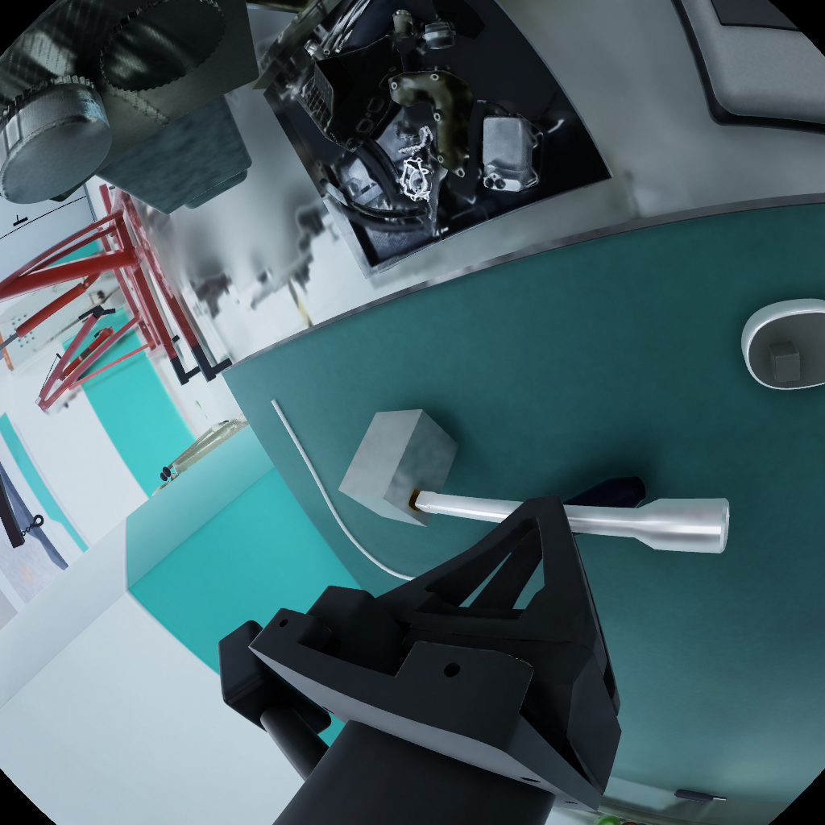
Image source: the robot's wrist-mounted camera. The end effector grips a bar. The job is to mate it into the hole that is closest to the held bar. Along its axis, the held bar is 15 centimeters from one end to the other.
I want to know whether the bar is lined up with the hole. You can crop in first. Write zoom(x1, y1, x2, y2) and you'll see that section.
zoom(390, 440, 490, 540)
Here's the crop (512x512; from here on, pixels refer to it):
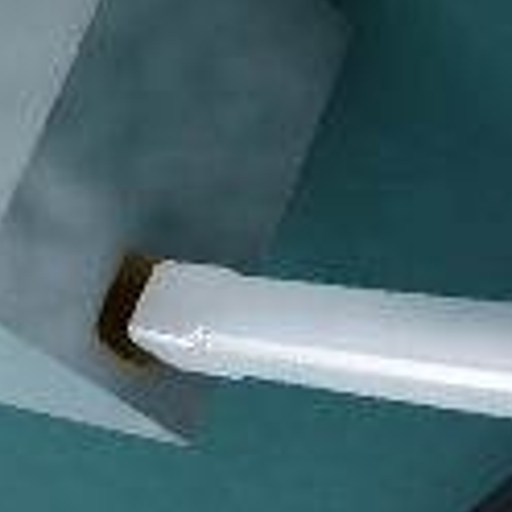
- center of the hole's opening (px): (139, 310)
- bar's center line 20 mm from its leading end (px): (290, 331)
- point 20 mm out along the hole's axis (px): (281, 333)
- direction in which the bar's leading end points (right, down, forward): [-0.59, 0.10, 0.80]
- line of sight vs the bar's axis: 38°
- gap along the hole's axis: 3.2 mm
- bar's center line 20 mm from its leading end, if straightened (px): (311, 337)
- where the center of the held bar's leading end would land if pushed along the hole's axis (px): (144, 310)

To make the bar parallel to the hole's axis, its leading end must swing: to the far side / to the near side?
near side

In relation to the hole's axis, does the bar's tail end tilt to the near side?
yes

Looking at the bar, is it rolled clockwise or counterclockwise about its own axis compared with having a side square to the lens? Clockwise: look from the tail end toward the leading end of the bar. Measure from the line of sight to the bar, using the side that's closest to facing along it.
clockwise
